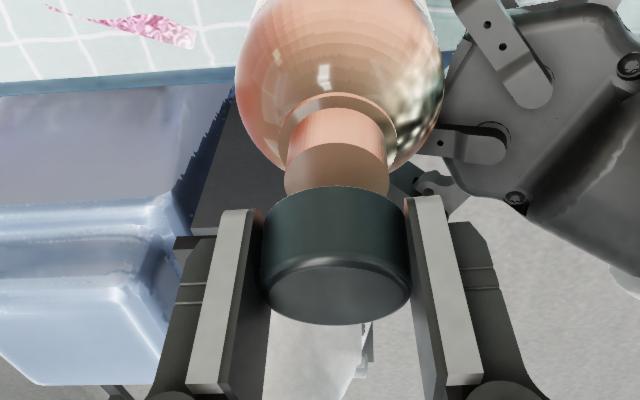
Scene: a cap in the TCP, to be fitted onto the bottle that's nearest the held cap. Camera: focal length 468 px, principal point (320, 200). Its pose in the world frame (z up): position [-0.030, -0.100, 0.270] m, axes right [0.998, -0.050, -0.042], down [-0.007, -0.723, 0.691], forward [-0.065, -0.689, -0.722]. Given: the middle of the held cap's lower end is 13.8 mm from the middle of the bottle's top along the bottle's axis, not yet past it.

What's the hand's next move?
Tilt the cap's rear end 9° to the near side, pivoting on its leading end. Then guide it straight on.

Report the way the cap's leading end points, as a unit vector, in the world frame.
[-0.02, 0.16, -0.99]

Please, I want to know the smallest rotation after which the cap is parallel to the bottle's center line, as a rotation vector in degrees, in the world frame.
[-9, -1, 0]
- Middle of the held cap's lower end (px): (334, 229)
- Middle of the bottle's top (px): (336, 185)
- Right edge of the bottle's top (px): (389, 186)
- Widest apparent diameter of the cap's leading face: 142 px
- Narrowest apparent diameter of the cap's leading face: 79 px
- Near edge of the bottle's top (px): (337, 142)
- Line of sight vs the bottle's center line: 42°
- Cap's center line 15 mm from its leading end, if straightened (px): (333, 285)
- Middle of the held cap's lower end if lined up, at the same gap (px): (335, 227)
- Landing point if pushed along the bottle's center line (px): (335, 186)
